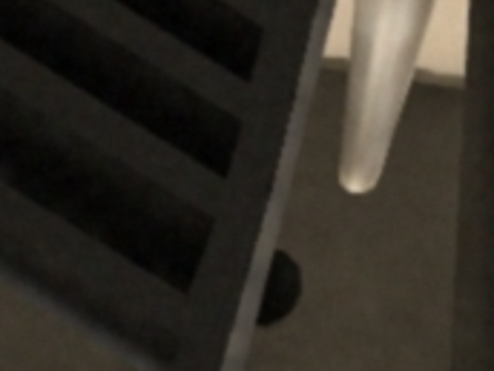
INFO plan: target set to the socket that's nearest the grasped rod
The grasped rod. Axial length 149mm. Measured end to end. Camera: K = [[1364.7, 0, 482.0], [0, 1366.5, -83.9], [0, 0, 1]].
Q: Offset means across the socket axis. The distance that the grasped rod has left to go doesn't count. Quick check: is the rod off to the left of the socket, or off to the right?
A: It's off to the right.
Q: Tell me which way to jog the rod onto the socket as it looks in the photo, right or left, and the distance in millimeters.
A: Left, 8 millimeters
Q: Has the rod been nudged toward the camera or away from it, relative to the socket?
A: Away from it
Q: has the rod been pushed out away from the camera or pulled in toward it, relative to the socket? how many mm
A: pushed out away from the camera, 3 mm
